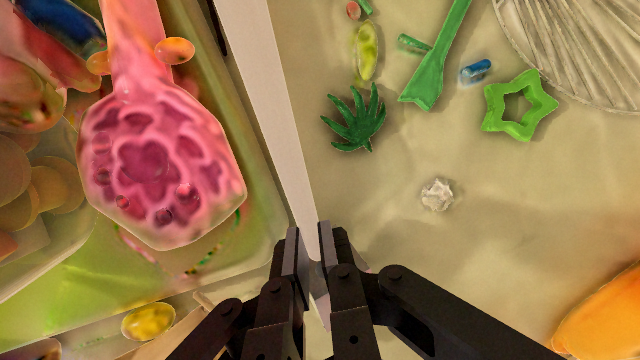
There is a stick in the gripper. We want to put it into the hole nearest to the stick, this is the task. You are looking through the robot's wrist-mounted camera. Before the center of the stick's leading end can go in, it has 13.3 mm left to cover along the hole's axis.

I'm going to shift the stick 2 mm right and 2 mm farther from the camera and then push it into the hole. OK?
No. Swing the stick's back end 12° closer to the camera, pivoting on its leading end. Then make that move, and guide it straight in.
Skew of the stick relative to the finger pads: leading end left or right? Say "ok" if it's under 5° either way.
ok
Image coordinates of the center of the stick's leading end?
(319, 258)
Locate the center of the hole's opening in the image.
(326, 268)
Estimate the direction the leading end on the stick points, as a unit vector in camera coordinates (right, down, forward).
[0.23, 0.87, 0.44]
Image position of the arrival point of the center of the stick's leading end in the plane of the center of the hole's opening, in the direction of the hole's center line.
(323, 272)
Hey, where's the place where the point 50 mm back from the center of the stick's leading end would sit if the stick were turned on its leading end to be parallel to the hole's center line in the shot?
(297, 191)
